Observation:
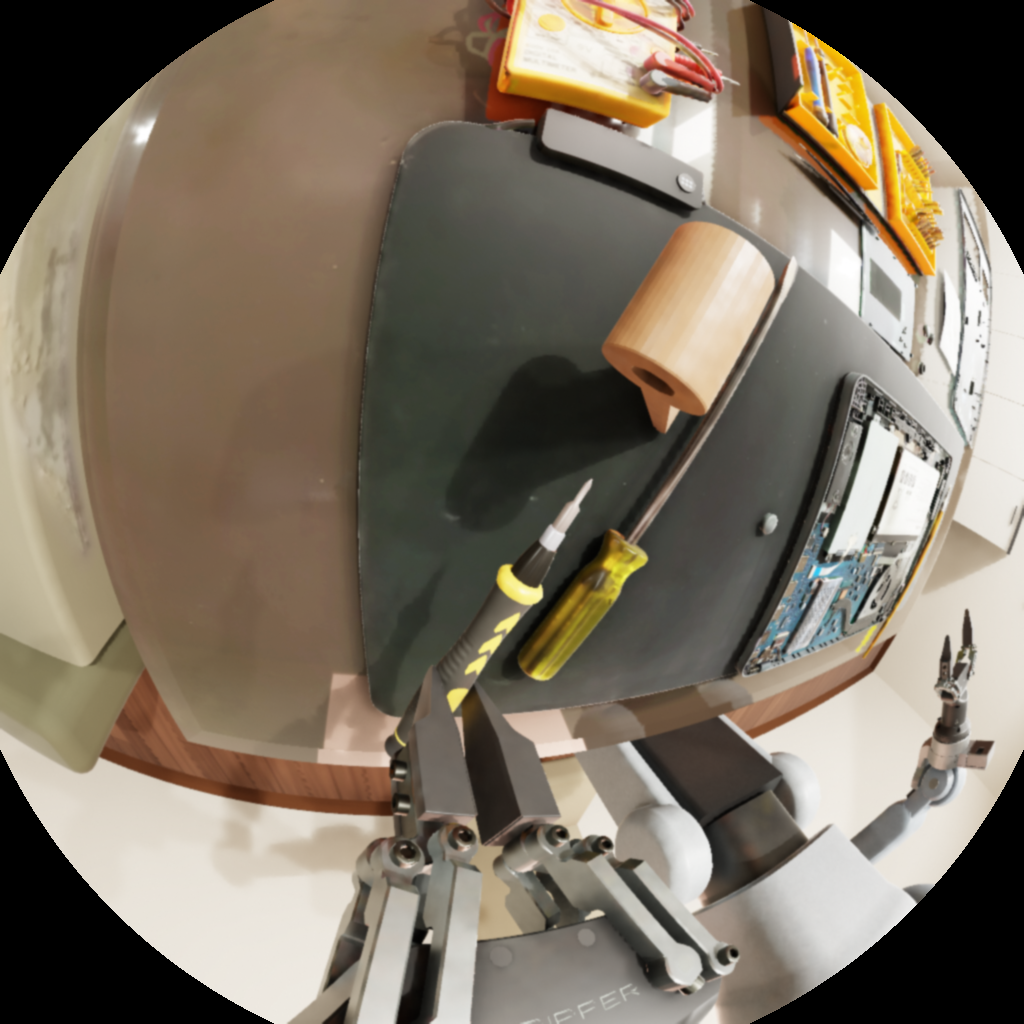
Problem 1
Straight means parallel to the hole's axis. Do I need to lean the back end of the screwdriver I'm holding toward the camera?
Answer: Yes.
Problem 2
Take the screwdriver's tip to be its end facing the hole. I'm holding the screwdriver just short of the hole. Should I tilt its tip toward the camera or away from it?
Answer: Away from the camera.
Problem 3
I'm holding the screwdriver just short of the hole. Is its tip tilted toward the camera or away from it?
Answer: Toward the camera.
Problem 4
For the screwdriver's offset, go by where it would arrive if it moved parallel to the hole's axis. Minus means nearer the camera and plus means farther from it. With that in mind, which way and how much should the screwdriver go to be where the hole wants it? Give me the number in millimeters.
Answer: +1.8 mm
